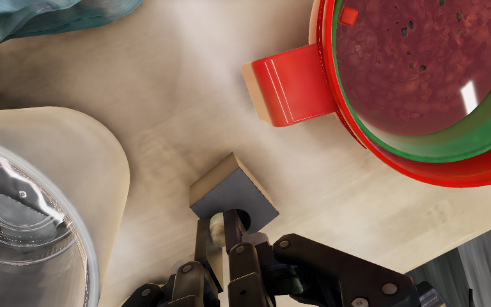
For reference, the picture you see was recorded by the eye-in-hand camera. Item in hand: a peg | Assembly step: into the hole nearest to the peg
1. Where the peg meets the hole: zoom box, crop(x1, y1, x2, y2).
crop(170, 150, 290, 270)
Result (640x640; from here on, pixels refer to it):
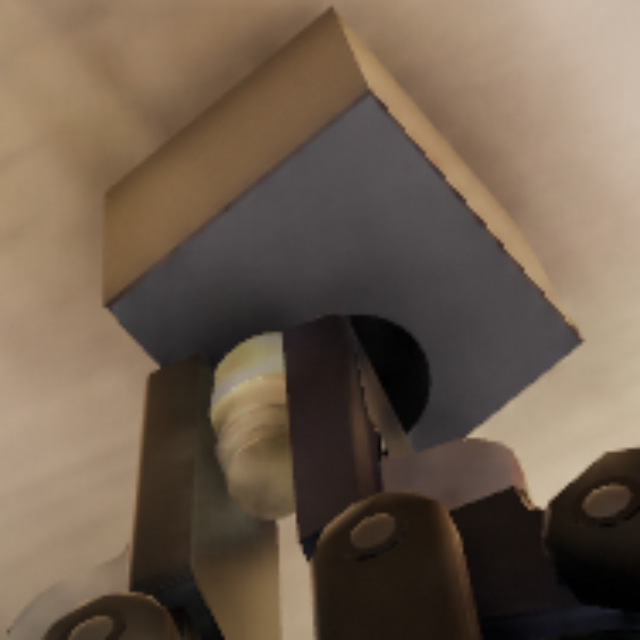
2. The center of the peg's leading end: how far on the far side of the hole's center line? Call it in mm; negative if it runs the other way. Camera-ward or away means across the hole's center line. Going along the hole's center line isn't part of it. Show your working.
Leading end at (277, 390), hole at (356, 385)
Gap along the axis ≈ 1.6 mm
Pushed straight in, it lands at (276, 383)
Its miss has a component of 21.6 px to the near side
Scale that way ≈ 8.75 px/mm
Offset = 21.6 / 8.75 = 2.5 mm
=> -2.5
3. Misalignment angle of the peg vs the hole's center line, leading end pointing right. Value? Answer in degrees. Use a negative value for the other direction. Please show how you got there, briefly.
Leading end at (277, 390)
20 mm back along its center line: (271, 476)
If it were straight, that would be at (294, 479)
The difference has a component of 21.7 px left
At about 10.64 px/mm, that's 21.7 / 10.64 = 2.0 mm
Its tail end leans asin(2.0 / 20) = 6° that way, so its leading end points right
=> 6
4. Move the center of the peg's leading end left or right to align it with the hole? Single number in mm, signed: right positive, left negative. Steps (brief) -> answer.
Leading end at (277, 390), hole at (356, 385)
Gap along the axis ≈ 1.6 mm
Pushed straight in, it lands at (276, 383)
Its miss has a component of 77.3 px left
Scale that way ≈ 9.51 px/mm
Offset = 77.3 / 9.51 = 8.1 mm
=> 8.1
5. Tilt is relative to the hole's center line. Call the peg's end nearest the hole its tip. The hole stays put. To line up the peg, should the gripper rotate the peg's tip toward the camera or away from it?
Rotate the tip 2° toward the camera.
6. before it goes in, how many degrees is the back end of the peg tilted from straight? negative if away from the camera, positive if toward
+2°
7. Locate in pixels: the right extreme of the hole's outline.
(429, 367)
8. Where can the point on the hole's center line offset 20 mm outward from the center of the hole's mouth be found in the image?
(380, 473)
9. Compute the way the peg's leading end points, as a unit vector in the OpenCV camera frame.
[-0.03, -0.22, 0.97]
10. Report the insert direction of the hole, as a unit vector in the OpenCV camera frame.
[-0.14, -0.24, 0.96]
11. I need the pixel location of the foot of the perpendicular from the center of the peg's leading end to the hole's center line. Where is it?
(357, 392)
